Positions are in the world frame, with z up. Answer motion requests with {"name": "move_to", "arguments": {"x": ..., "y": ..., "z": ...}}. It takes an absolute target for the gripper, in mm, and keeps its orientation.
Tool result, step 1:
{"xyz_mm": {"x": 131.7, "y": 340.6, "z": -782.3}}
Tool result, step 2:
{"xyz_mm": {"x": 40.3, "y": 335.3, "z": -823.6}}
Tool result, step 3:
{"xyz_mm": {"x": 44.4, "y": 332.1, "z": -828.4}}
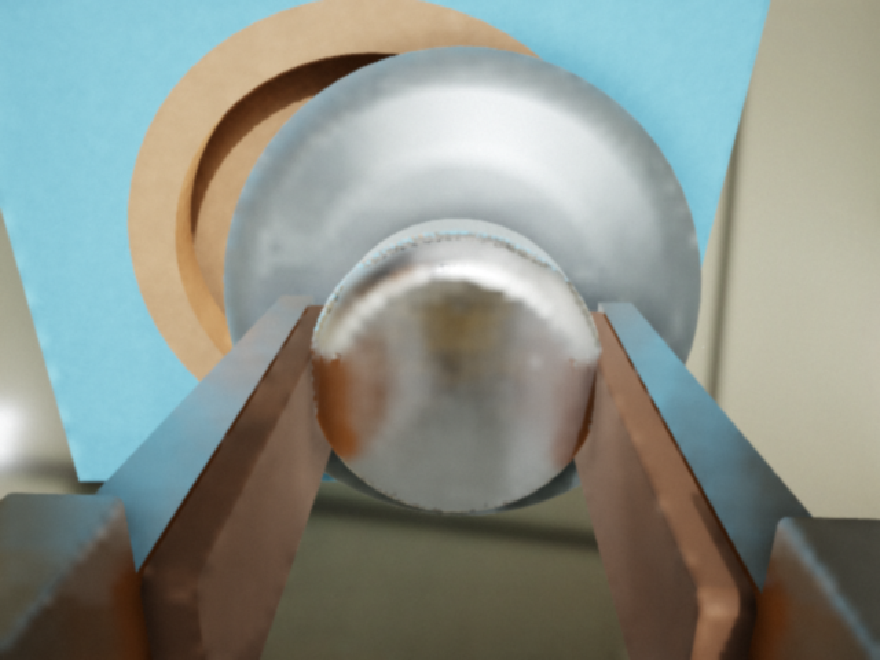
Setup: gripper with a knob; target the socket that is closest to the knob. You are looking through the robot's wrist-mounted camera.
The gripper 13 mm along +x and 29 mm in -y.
{"name": "move_to", "arguments": {"x": 57.4, "y": 303.1, "z": -828.4}}
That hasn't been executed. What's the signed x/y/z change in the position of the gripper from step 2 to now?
{"x": 4.1, "y": -3.2, "z": -4.8}
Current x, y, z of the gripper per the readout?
{"x": 44.4, "y": 332.1, "z": -828.4}
